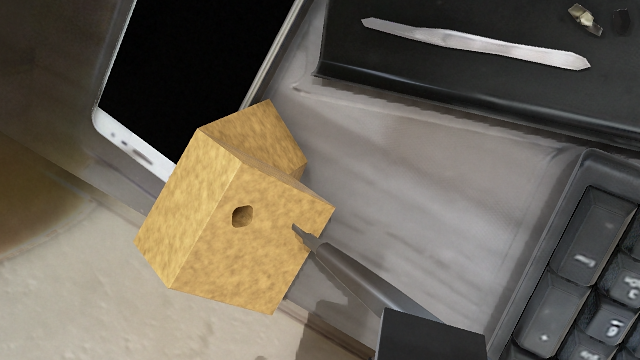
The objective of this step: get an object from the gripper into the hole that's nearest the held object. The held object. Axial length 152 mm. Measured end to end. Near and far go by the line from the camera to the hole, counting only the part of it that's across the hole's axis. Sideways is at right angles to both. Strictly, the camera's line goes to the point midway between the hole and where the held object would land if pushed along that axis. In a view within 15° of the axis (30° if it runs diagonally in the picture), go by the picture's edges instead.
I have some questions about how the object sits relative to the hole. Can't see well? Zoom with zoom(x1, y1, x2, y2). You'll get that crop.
zoom(220, 140, 390, 310)
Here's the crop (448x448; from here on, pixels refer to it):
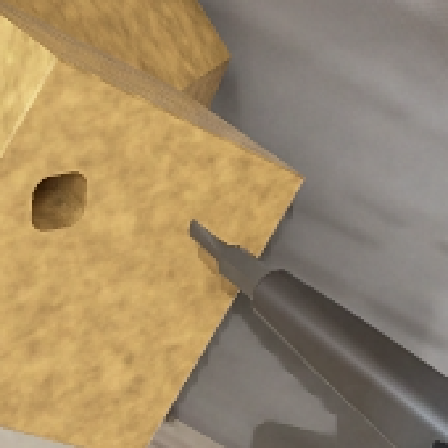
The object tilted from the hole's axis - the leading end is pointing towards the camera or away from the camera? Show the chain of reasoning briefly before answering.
Leading end at (190, 226)
30 mm back along its center line: (359, 362)
If it were straight, that would be at (334, 344)
The difference has a component of 35.0 px away from the camera
At about 5.74 px/mm, that's 35.0 / 5.74 = 6.1 mm
Its tail end leans asin(6.1 / 30) = 12° that way, so its leading end points towards the camera
So: Towards
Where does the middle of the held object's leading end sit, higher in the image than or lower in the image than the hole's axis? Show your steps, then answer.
Leading end at (190, 226), hole at (59, 201)
Gap along the axis ≈ 28.1 mm
Pushed straight in, it lands at (81, 138)
Its miss has a component of 62.7 px up in the image
Scale that way ≈ 7.3 px/mm
Offset = 62.7 / 7.3 = 8.6 mm
So: Higher
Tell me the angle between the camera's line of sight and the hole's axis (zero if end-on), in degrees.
39 degrees
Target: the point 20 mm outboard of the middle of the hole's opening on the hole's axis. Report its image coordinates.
(132, 266)
